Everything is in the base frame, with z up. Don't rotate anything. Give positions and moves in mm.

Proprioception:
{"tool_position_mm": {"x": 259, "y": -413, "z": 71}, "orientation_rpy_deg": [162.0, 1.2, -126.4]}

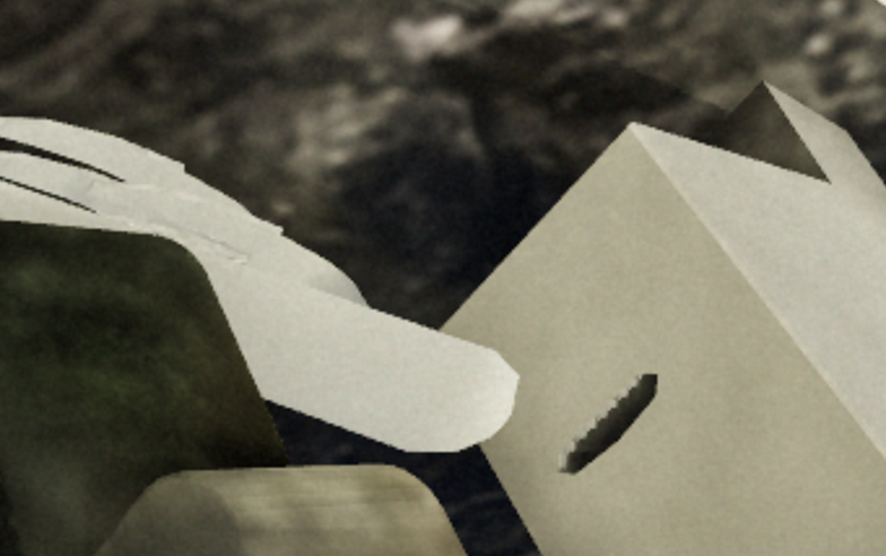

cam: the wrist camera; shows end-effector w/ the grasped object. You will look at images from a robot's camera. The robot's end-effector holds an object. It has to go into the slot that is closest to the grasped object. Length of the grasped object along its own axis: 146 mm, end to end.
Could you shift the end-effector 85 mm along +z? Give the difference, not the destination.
{"x": 0, "y": 0, "z": 85}
